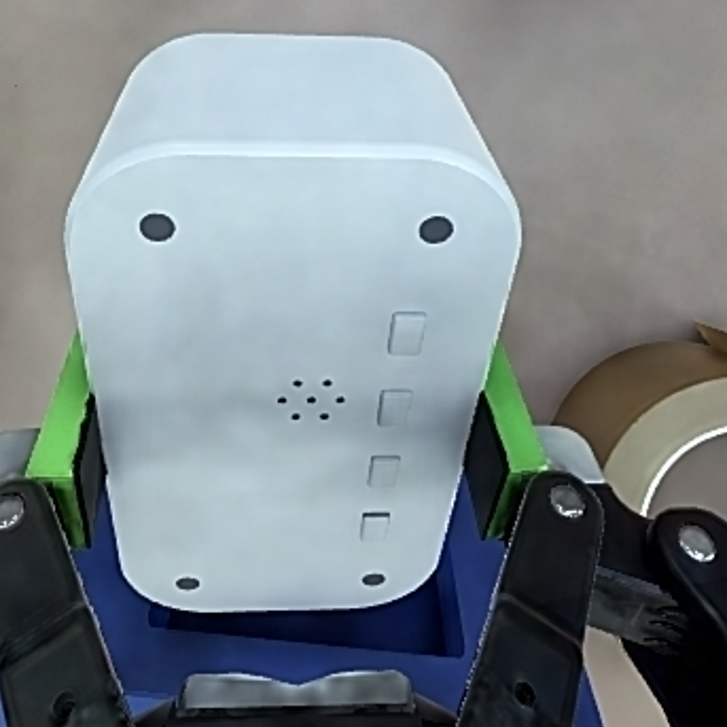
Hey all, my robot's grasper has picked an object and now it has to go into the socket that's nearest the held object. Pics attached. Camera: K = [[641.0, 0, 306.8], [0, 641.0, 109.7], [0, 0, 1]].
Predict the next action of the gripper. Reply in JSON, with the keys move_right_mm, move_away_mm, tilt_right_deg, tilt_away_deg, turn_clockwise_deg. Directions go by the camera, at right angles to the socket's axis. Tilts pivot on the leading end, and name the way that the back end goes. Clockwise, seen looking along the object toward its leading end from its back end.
{"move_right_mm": 9.0, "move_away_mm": 2.4, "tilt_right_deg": -1, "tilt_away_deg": 12, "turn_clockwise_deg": 7}
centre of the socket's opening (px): (310, 547)
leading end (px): (279, 519)
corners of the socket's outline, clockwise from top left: (192, 463), (440, 485), (467, 659), (144, 626)
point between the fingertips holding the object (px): (286, 314)
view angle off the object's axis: 29 deg
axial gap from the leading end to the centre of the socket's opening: 12.7 mm
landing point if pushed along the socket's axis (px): (278, 553)
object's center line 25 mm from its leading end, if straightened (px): (282, 446)
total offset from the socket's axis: 9.3 mm
